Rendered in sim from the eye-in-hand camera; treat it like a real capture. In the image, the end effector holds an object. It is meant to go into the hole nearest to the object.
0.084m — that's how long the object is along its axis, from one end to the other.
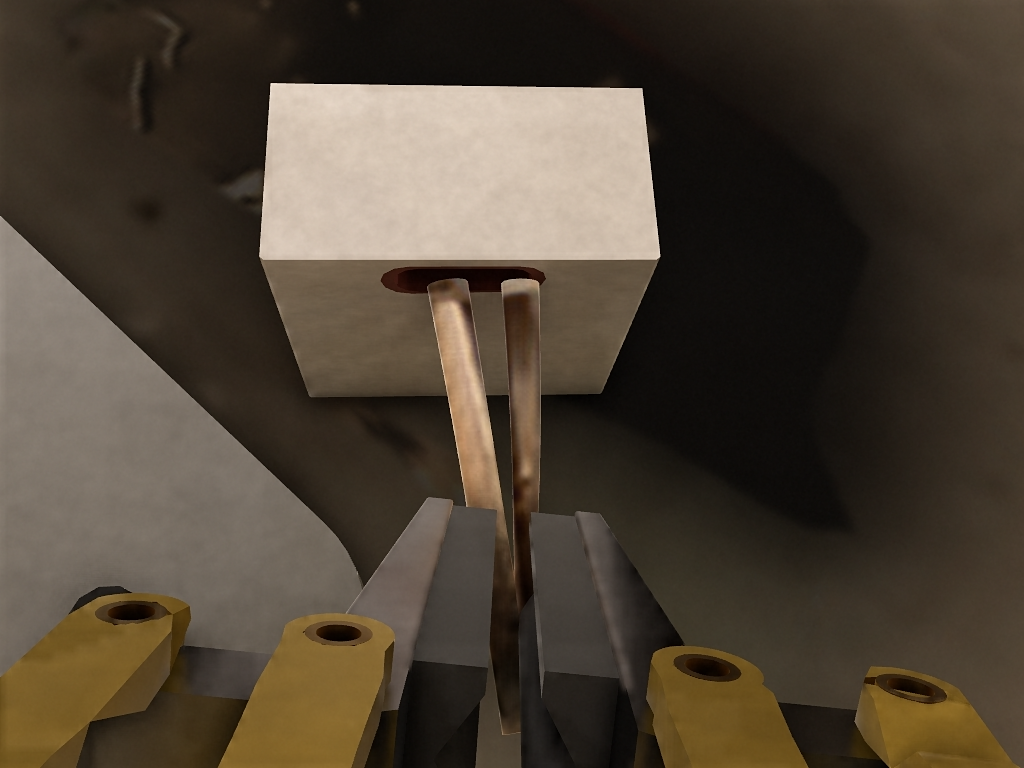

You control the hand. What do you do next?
Swing the object's rear end 4 degrees left and 2 degrees to the far side, pivoting on its leading end. Move the object 4 mm left and 3 mm to the far side. Then slide it straight in.

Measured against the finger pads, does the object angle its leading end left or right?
Left
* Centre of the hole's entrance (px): [463, 280]
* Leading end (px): [482, 280]
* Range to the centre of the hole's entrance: 19.3 cm
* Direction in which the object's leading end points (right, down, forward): [-0.10, -0.91, 0.40]
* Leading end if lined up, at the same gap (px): [463, 287]
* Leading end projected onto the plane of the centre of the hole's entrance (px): [482, 273]
